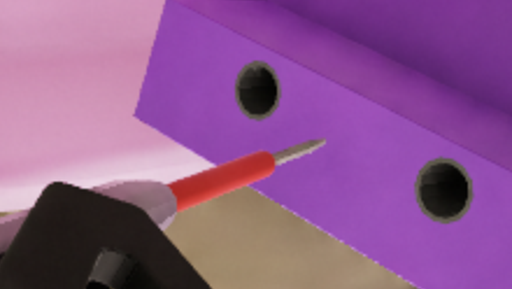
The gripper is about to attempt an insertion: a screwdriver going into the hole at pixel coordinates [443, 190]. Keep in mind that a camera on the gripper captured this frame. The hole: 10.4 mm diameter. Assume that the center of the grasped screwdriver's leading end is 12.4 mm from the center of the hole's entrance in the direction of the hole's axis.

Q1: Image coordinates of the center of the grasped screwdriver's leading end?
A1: (324, 140)

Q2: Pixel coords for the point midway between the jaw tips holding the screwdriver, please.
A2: (72, 232)

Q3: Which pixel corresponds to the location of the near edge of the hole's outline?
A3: (468, 187)

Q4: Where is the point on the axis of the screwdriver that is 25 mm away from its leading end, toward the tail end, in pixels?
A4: (255, 166)

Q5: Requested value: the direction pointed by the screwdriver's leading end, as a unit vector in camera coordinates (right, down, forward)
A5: [0.55, -0.23, 0.80]

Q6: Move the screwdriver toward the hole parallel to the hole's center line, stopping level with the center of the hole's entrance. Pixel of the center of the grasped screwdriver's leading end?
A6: (361, 137)

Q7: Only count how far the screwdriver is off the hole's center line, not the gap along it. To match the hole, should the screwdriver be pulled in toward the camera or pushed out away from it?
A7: Pulled in

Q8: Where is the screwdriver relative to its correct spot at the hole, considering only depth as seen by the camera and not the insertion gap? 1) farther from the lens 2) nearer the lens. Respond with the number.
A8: 1

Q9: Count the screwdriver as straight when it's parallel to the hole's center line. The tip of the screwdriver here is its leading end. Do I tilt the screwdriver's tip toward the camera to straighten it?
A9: Yes.

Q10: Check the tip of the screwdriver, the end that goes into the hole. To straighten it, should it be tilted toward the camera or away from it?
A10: Toward the camera

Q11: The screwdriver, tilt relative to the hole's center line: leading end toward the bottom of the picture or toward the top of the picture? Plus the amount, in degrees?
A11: 7.9° up

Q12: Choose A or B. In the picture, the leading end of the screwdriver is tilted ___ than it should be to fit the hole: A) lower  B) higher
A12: B
